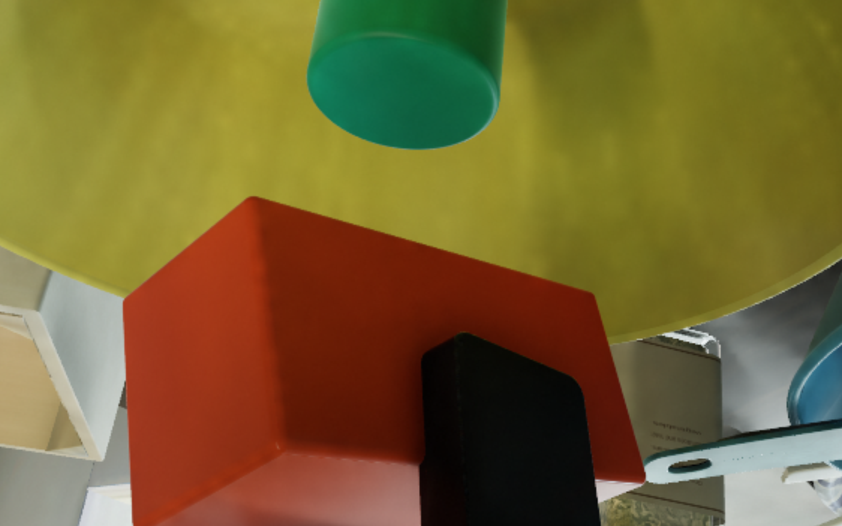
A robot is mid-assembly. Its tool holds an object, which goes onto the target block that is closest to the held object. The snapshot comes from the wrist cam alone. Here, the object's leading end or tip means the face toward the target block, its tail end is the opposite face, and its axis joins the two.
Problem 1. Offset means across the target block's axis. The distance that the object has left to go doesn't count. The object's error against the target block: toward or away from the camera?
Away
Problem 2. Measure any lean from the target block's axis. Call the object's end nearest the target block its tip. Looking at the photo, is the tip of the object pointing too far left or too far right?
It's pointing too far left.
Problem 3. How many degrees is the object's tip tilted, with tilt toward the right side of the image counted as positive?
-16.0°
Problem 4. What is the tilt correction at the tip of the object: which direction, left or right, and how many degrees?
Right, 16.0°
